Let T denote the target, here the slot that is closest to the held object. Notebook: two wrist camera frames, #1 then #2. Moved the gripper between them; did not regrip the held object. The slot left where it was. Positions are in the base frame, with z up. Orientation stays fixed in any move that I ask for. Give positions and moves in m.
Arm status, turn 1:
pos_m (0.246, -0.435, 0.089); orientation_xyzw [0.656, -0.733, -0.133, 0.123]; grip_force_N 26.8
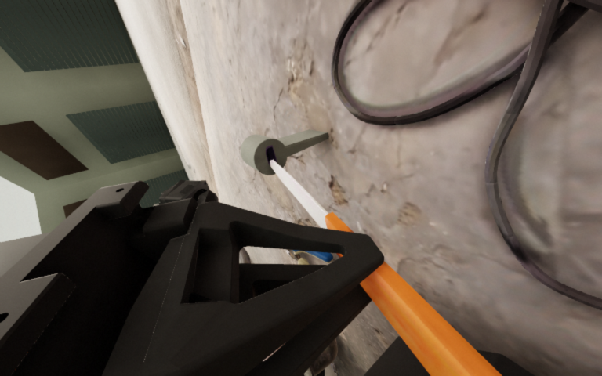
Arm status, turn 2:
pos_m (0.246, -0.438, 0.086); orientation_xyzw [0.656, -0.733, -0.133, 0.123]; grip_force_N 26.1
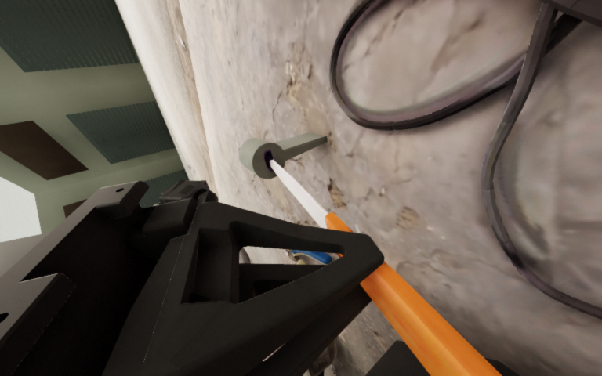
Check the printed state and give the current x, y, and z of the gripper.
(0.246, -0.438, 0.086)
